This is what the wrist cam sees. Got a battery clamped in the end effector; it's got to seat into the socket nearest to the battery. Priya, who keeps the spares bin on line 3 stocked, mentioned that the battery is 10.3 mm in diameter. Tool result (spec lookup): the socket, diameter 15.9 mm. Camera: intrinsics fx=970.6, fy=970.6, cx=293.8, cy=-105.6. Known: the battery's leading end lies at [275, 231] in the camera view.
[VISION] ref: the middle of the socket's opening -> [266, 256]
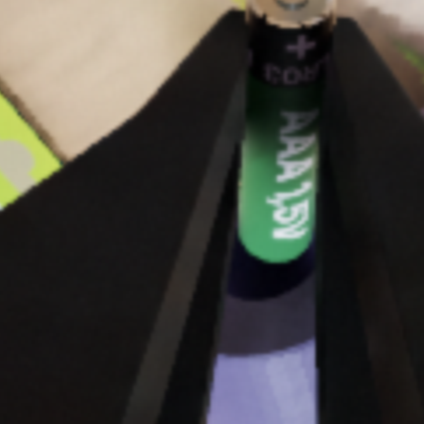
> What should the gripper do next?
Swing the battery's tail end 11 degrees left and 16 degrees farther from the camera, pivoting on its leading end. Move the battery 2.2 mm left and 2.1 mm farther from the camera. Then push it straight in.
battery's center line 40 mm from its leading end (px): [290, 20]
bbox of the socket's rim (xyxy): [211, 216, 321, 300]
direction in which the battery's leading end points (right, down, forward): [-0.05, 0.81, 0.59]
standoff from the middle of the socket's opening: 5.6 mm
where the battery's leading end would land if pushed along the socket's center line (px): [284, 261]
